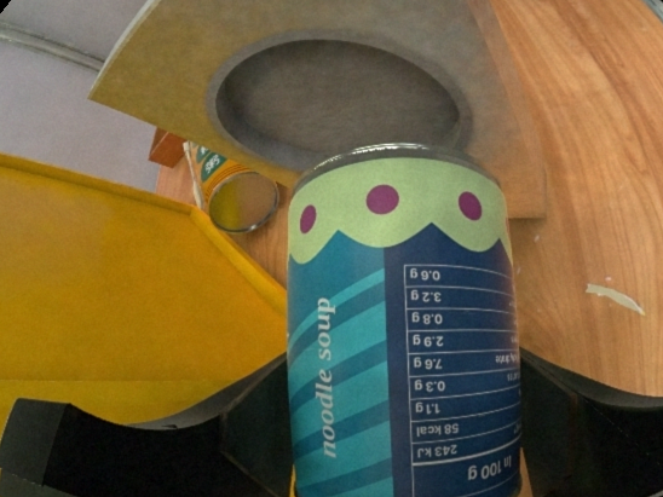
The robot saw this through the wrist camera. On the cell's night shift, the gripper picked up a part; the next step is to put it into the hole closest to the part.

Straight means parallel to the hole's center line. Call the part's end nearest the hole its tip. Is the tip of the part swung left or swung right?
It's swung left.

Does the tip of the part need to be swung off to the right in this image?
Yes.

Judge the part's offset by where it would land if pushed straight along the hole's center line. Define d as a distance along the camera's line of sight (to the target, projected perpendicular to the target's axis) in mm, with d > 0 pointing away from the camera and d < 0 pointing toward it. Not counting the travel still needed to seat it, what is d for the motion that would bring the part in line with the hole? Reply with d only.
-19.9

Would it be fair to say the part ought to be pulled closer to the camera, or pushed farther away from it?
pulled

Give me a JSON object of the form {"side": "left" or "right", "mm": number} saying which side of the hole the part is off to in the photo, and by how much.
{"side": "right", "mm": 27.6}

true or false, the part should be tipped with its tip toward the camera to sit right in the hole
true

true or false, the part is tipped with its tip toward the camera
false

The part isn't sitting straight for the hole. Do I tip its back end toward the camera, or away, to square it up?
Away
